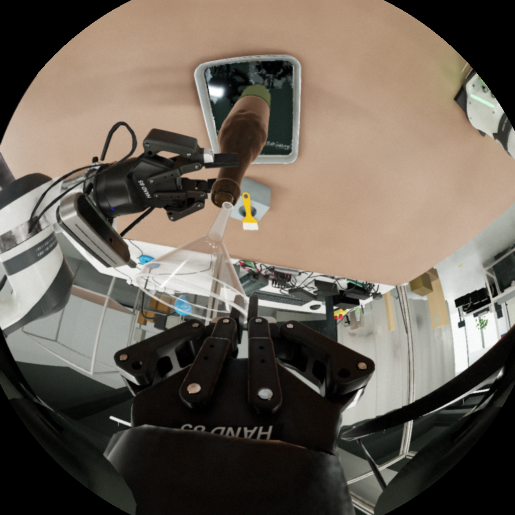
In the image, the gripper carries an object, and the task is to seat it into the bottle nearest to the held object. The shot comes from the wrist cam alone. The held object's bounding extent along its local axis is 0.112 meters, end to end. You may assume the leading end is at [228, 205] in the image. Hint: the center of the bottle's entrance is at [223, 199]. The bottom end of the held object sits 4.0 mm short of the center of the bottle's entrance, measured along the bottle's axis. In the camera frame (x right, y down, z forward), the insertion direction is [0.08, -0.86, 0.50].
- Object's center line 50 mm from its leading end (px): [212, 242]
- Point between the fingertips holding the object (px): [247, 306]
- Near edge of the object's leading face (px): [229, 201]
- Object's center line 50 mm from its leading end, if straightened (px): [219, 244]
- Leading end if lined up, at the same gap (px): [222, 202]
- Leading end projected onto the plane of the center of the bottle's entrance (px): [228, 202]

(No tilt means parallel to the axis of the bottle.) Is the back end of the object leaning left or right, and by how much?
Left, 7.5°

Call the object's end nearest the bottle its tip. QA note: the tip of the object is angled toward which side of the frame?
Right

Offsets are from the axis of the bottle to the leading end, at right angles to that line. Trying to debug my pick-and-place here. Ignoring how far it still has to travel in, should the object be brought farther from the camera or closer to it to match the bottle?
Closer

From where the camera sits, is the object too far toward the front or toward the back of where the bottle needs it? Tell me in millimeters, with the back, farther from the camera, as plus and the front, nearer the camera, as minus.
+2.9 mm

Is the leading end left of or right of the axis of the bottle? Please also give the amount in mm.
Right, 6.1 mm

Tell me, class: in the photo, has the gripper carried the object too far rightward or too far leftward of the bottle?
It has carried it too far rightward.
